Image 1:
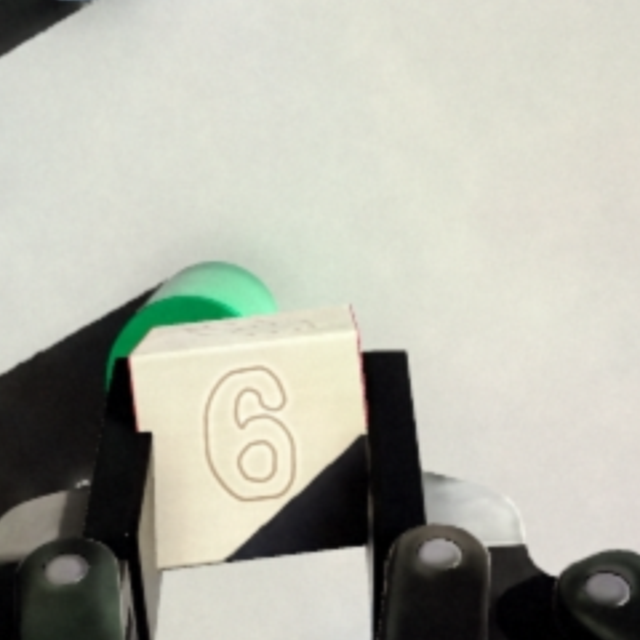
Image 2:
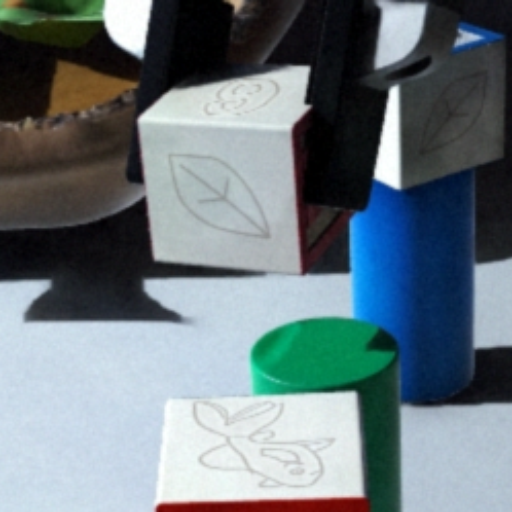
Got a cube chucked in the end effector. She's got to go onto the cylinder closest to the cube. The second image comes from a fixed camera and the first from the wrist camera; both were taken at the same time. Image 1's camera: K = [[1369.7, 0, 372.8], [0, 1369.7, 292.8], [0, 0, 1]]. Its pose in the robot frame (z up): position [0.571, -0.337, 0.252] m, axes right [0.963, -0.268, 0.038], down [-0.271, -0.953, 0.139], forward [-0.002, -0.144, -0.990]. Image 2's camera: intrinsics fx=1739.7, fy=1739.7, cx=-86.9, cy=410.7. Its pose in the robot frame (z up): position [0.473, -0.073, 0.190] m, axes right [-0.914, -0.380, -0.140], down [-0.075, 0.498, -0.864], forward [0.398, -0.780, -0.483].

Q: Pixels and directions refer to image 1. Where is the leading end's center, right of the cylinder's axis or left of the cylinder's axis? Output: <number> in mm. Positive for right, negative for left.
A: 13.6
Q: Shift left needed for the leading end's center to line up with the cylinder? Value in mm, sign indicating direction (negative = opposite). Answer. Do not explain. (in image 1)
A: 13.6
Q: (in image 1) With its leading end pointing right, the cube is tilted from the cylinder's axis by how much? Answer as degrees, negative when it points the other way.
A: -1
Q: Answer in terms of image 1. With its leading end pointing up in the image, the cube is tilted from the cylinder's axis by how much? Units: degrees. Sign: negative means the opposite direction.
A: -2
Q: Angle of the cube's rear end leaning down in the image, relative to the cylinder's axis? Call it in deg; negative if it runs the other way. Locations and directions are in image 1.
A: -2
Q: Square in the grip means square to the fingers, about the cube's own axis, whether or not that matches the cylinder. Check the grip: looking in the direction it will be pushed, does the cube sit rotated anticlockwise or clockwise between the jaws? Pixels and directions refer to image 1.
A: It sits rotated anticlockwise between the jaws.
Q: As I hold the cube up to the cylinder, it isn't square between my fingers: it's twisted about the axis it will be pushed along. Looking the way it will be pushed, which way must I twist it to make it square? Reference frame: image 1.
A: Clockwise
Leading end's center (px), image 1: (262, 409)
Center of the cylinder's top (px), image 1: (187, 381)
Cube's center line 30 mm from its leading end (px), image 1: (255, 453)
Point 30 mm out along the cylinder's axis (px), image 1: (167, 422)
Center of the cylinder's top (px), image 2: (324, 349)
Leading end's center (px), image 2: (256, 237)
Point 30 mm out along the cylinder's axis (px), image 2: (319, 209)
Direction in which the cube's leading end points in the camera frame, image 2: [0.17, 0.85, 0.49]
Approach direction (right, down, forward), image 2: [0.14, 0.86, 0.48]
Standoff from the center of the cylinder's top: 22.1 mm
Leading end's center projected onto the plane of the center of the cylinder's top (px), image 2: (261, 337)
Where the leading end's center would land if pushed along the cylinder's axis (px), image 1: (267, 380)
